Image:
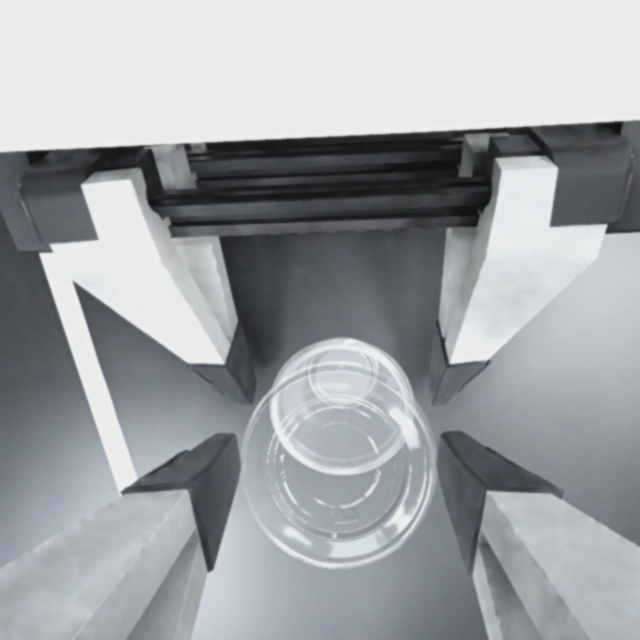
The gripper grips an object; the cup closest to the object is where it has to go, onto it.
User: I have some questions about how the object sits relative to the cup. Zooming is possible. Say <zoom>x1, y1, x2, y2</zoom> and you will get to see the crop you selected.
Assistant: <zoom>130, 270, 500, 640</zoom>
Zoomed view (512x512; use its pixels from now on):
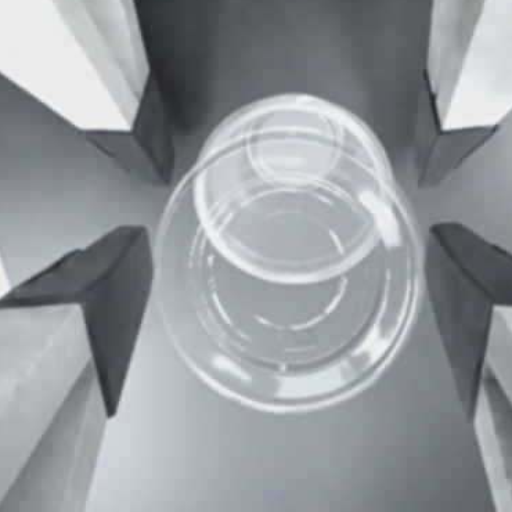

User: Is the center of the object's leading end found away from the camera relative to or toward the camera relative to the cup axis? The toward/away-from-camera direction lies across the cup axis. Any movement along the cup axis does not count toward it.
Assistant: Toward

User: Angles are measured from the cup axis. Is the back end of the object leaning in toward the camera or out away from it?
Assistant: toward

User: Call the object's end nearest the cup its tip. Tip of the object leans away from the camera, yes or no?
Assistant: Yes

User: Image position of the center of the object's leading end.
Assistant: (287,265)

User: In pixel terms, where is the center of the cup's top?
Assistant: (292,194)

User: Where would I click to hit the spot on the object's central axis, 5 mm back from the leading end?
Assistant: (287,268)

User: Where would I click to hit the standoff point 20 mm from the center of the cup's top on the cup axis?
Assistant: (290,235)

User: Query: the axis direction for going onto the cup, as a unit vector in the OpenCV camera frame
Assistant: [0.06, -0.22, 0.97]

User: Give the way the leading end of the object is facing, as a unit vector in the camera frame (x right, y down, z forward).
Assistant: [0.06, 0.15, 0.99]

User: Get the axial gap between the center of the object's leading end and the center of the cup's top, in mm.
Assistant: 33

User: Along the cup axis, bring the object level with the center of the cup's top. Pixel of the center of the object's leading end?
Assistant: (291,191)

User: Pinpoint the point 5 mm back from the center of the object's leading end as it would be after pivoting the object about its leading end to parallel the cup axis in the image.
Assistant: (287,279)
